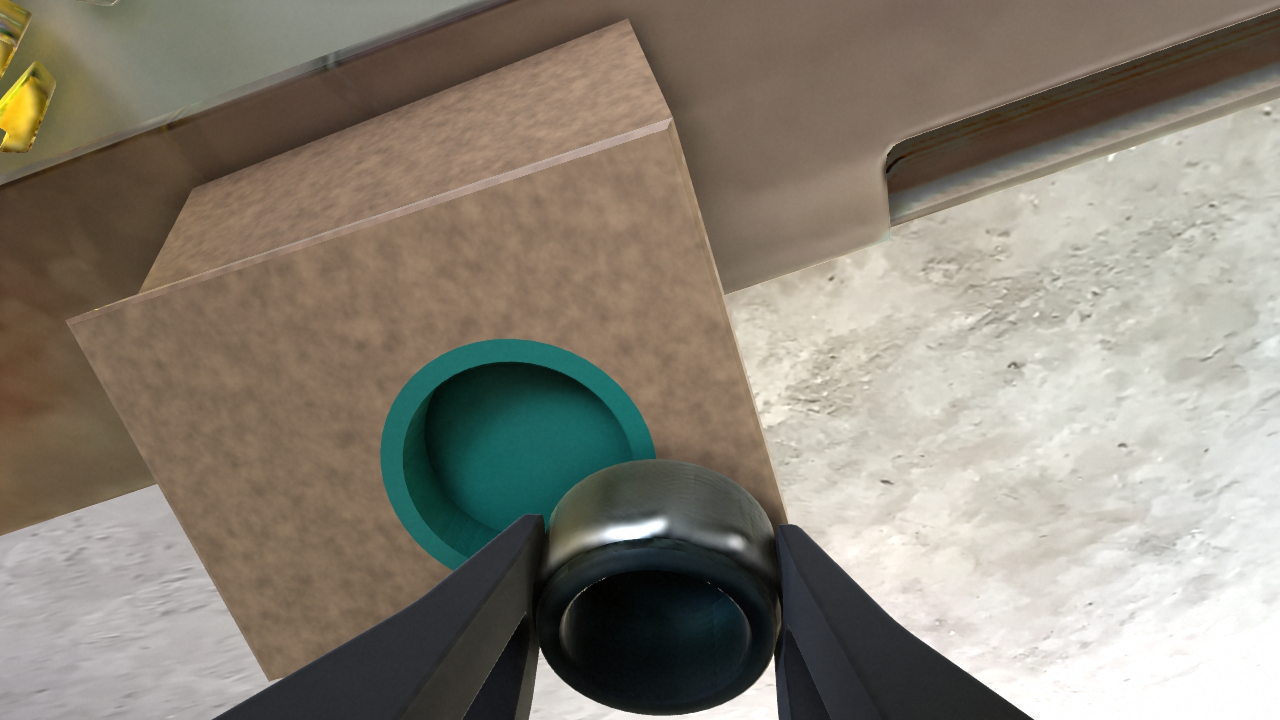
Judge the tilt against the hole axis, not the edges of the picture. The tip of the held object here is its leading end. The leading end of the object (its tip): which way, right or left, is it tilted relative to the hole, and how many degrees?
Left, 2°
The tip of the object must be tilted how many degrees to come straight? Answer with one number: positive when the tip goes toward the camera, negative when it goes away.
-10°
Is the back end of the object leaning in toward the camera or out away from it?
away
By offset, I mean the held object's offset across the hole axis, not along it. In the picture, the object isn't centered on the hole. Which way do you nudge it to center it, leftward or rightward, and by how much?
Leftward, 24.3 mm
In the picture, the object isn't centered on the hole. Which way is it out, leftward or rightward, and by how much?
Rightward, 24.3 mm
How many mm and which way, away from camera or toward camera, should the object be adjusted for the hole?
4.2 mm toward the camera.
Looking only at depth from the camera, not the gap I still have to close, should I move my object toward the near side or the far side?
Toward the near side.
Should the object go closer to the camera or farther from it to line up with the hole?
Closer
